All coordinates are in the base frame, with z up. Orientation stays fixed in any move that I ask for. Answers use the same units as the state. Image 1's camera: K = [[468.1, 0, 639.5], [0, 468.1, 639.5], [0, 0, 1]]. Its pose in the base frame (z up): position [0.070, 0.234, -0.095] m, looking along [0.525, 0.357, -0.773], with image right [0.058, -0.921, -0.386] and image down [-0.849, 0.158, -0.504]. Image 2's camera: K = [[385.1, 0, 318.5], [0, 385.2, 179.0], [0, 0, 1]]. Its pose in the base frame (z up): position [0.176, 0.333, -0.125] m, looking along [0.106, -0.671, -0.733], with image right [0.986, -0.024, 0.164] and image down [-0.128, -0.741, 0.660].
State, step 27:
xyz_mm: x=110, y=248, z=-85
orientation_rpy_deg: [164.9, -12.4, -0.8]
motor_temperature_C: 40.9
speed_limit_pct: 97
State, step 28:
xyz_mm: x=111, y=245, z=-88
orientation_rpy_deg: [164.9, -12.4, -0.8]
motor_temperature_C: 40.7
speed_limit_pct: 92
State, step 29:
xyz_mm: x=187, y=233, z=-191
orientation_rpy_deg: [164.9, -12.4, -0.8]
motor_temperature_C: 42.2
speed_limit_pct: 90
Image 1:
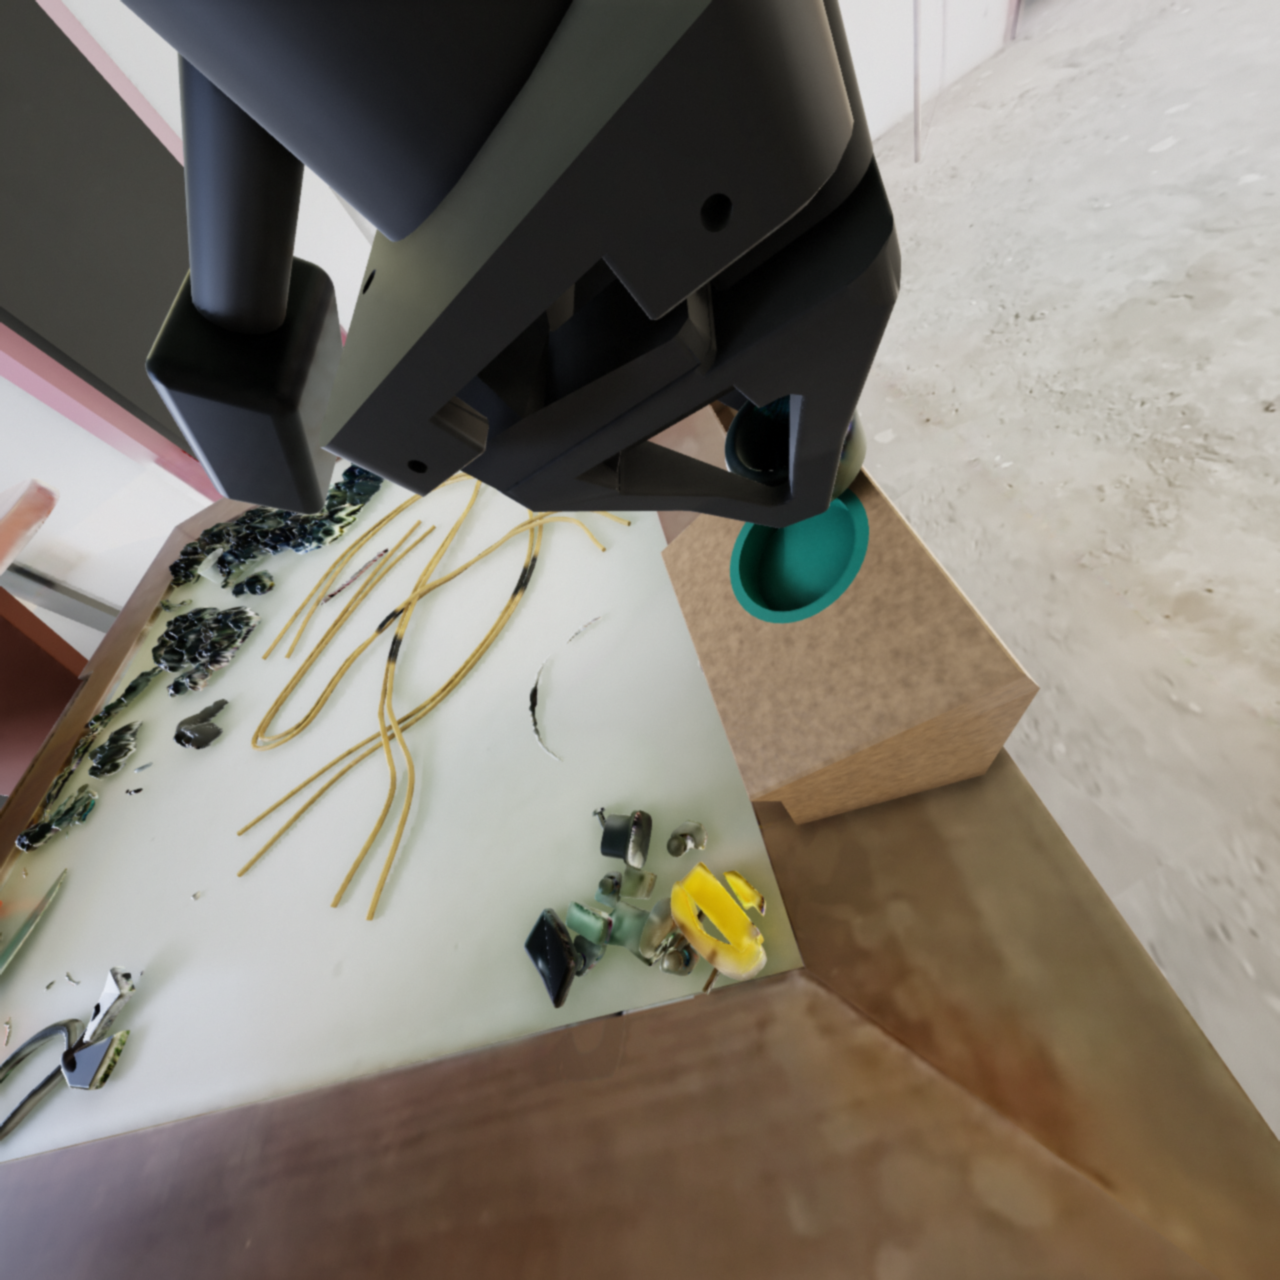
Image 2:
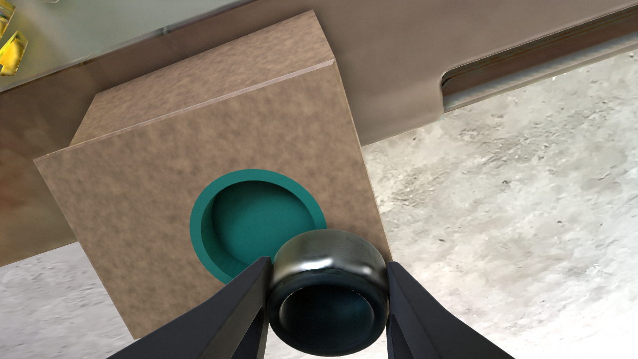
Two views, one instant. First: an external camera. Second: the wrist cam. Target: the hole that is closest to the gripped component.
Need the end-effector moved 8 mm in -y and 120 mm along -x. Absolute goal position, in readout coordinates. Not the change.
x=67, y=225, z=-191

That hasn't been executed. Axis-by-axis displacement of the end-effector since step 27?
x=77, y=-15, z=-106

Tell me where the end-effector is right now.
x=187, y=233, z=-191

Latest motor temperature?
42.2 C

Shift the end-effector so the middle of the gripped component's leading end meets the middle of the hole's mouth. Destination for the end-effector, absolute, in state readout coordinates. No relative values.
x=167, y=240, z=-204
